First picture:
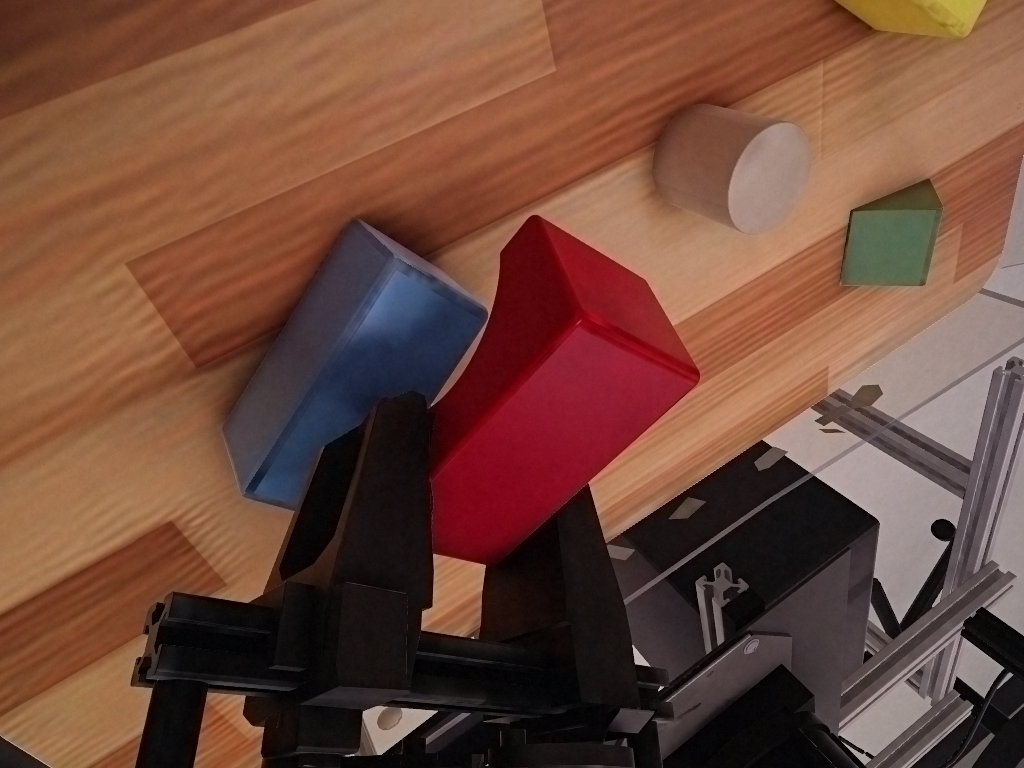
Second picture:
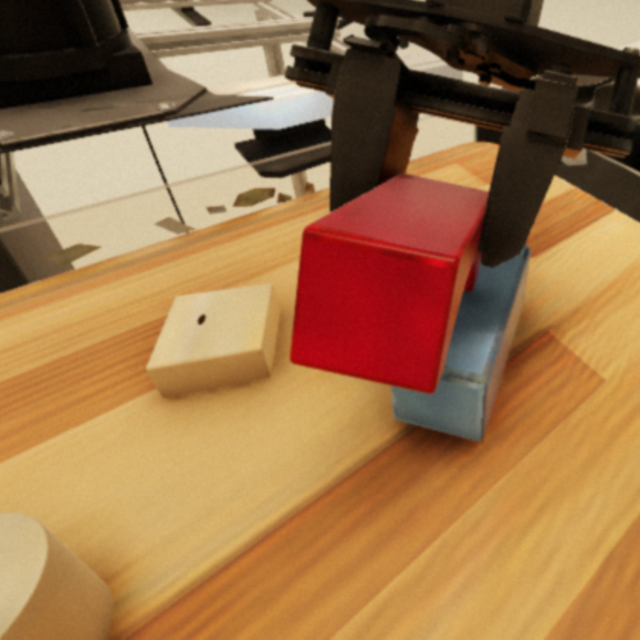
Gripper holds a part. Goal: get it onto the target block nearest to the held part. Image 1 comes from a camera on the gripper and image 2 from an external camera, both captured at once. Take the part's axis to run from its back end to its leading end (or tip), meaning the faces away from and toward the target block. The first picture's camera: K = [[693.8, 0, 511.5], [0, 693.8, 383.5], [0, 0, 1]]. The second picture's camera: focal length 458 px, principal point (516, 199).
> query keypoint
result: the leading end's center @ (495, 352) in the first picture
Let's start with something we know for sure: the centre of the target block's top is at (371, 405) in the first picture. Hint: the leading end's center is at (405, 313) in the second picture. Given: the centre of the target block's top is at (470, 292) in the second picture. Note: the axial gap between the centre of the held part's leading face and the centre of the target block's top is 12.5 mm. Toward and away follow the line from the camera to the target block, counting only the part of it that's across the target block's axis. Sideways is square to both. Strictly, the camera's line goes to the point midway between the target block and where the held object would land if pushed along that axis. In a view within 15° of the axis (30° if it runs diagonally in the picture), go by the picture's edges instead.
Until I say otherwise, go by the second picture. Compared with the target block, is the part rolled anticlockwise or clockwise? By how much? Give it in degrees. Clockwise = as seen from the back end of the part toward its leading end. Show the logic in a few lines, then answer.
Across its leading end, its midline runs from (350, 301) to (460, 325)
Matched to the target block, that would run from (353, 299) to (458, 329)
So it's rolled about 7° anticlockwise
Final answer: Anticlockwise, 7°
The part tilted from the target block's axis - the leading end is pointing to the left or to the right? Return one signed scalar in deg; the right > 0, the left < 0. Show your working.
Leading end at (405, 313)
20 mm back along its center line: (416, 241)
If it were straight, that would be at (400, 254)
The difference has a component of 14.8 px to the right
At about 4.25 px/mm, that's 14.8 / 4.25 = 3.5 mm
Its back end leans asin(3.5 / 20) = 10° that way, so its leading end points to the left
Final answer: -10
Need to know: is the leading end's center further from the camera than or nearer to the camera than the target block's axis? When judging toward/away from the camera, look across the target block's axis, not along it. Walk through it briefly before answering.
The second picture: leading end at (405, 313), target block at (470, 292)
The first picture: leading end at (495, 352), target block at (371, 405)
Let g be the gap along the axis, d the offset away from the second picture's camera, and s the offset to the right in the second picture
s ≈ -18.2 mm
In the second picture it looks -5.7 mm out along the axis: 0.71 g + 0.7 d + 0.06 s = -5.7
In the first picture it looks 26.3 mm across the axis (right is positive): -0.65 d - 0.76 s = 26.3
Solving: g = 12.4 mm, d = -19.2 mm
Final answer: Nearer
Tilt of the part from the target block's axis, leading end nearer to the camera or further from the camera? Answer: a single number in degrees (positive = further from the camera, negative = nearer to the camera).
-18
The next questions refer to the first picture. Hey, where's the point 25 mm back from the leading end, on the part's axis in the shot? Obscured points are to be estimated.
(523, 445)
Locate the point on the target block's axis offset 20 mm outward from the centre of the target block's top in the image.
(405, 455)
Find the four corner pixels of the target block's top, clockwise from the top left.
(394, 256), (494, 316), (351, 529), (239, 500)
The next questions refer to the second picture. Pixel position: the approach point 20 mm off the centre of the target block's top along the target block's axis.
(471, 242)
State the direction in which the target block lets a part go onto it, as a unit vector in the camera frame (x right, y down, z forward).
[-0.08, 0.84, 0.54]
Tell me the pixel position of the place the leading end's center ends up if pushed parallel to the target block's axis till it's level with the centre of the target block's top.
(407, 345)
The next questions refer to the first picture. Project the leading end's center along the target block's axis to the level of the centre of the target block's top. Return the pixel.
(468, 328)
